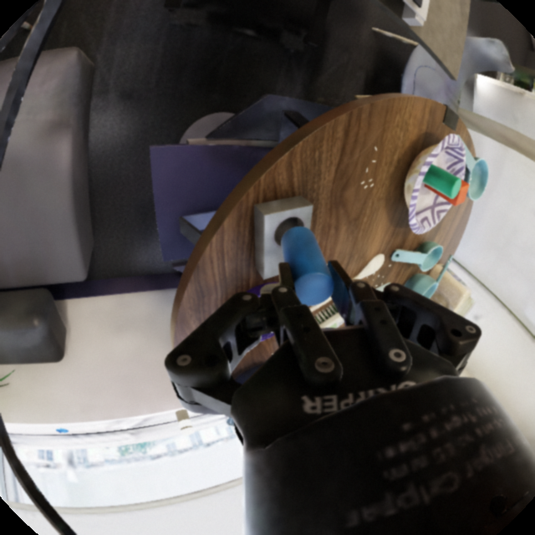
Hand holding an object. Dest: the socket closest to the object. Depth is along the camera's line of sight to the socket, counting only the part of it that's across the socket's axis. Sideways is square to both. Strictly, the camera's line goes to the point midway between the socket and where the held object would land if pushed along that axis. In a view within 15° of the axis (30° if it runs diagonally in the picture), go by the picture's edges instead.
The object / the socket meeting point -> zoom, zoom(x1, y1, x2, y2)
zoom(240, 160, 380, 300)
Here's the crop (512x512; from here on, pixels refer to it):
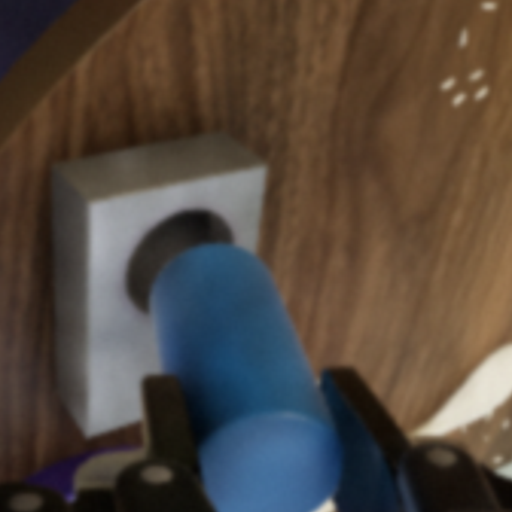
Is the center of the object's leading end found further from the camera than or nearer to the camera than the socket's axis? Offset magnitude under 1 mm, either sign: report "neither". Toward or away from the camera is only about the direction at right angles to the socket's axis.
neither
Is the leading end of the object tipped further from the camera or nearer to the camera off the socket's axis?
further
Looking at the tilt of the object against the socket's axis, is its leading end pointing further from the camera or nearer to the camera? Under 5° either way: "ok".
further
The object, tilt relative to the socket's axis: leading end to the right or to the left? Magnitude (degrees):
14° right
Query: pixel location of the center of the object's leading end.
x=212, y=298
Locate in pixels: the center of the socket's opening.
x=181, y=264
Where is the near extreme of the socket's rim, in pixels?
x=148, y=231
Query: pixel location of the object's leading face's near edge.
x=176, y=254
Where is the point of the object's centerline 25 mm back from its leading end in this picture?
x=231, y=361
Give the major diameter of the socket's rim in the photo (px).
125
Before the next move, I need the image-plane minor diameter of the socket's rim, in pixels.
88
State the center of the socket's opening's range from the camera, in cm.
21.2 cm
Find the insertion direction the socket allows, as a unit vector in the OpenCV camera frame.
[-0.44, -0.60, 0.67]
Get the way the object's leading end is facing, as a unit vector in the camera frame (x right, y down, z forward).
[-0.06, -0.61, 0.79]
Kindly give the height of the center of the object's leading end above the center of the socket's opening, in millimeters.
14.5
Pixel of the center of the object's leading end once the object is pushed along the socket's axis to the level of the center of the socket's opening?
x=180, y=266
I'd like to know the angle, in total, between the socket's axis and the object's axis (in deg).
23
